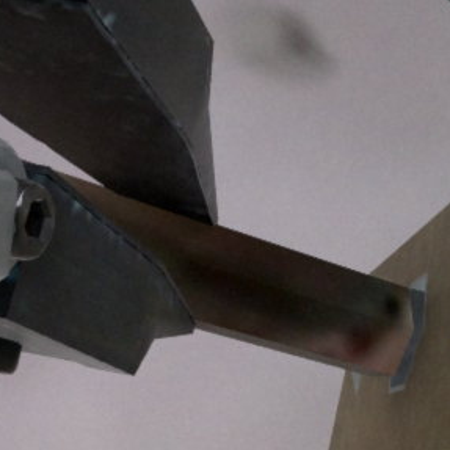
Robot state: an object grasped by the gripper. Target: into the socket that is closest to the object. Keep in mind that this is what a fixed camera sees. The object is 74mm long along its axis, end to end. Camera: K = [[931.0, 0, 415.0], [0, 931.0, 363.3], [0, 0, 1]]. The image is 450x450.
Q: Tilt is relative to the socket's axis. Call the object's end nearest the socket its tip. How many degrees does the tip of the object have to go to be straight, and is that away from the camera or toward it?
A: 15°, toward the camera
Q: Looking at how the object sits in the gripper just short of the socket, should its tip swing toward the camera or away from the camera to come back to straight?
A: Its tip should swing 15° toward the camera.
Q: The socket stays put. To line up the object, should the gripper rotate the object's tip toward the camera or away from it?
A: Rotate the tip 15° toward the camera.
